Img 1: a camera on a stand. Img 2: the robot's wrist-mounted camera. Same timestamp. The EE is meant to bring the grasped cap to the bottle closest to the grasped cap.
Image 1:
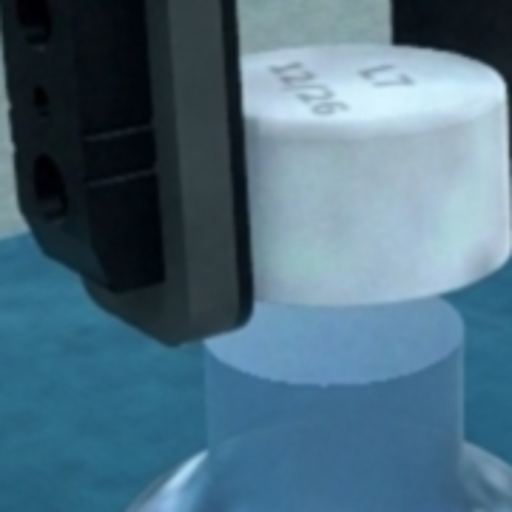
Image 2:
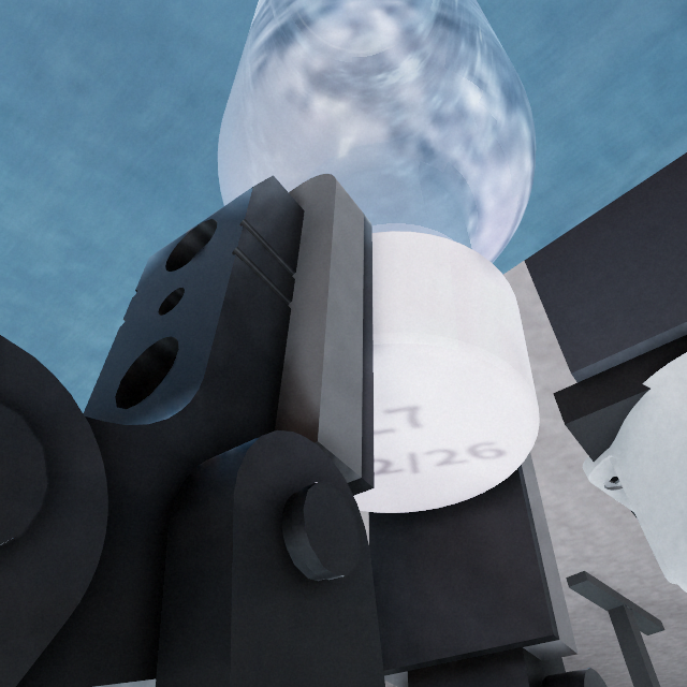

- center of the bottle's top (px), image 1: x=334, y=327
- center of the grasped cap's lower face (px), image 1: x=351, y=250
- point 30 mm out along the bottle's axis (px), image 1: x=330, y=39
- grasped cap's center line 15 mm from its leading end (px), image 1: x=345, y=104
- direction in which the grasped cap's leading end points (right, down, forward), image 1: [0.00, 0.95, 0.32]
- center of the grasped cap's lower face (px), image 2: x=391, y=333
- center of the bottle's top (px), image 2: x=388, y=303
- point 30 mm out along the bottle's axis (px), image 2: x=412, y=484
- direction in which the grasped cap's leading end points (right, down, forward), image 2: [0.02, -0.71, 0.70]
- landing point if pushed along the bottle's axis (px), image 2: x=386, y=293
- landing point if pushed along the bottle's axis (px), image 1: x=351, y=325
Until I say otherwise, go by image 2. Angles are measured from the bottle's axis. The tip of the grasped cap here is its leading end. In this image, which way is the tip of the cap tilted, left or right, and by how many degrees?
Right, 3 degrees
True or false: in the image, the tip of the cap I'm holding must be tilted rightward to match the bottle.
False
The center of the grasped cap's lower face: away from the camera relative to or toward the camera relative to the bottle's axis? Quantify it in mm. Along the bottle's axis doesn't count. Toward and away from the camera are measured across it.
toward, 2 mm
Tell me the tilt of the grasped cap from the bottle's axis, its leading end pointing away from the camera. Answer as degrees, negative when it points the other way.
-1
